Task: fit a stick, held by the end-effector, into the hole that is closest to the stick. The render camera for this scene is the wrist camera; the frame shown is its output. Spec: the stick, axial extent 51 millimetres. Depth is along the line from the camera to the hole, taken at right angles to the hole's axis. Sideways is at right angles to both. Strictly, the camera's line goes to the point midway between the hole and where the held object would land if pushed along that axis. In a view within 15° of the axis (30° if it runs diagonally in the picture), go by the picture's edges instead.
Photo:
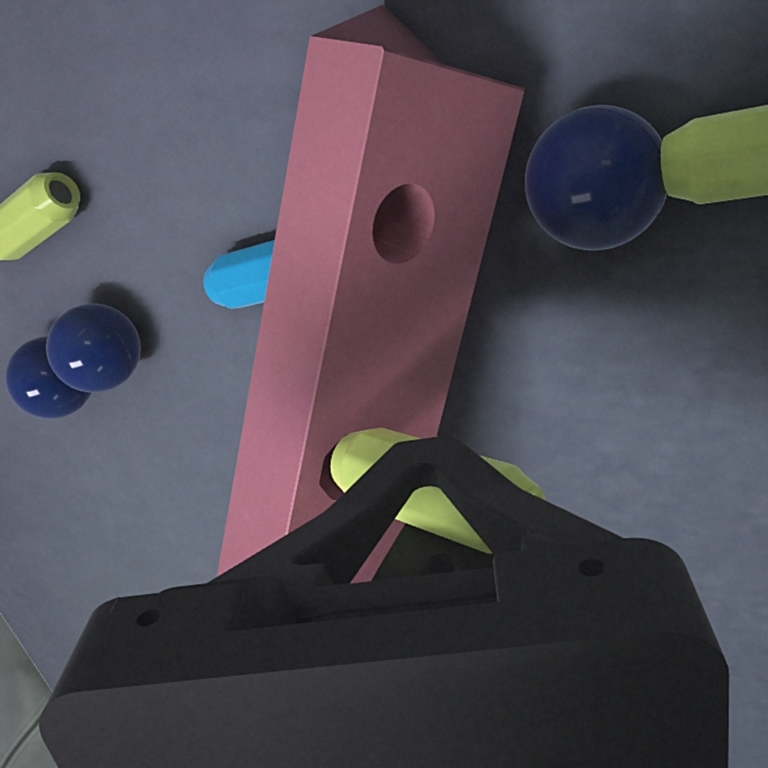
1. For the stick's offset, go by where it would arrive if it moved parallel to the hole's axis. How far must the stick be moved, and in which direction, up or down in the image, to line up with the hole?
1.1 mm down
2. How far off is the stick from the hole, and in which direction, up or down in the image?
1.1 mm up
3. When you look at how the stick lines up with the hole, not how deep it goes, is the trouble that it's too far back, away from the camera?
No
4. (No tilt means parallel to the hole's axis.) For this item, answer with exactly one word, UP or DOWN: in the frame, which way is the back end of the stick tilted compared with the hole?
UP
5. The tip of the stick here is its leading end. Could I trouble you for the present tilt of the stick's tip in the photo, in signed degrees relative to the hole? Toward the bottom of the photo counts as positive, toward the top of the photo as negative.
+14°
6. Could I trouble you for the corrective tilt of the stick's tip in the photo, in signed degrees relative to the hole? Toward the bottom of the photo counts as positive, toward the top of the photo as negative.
-14°
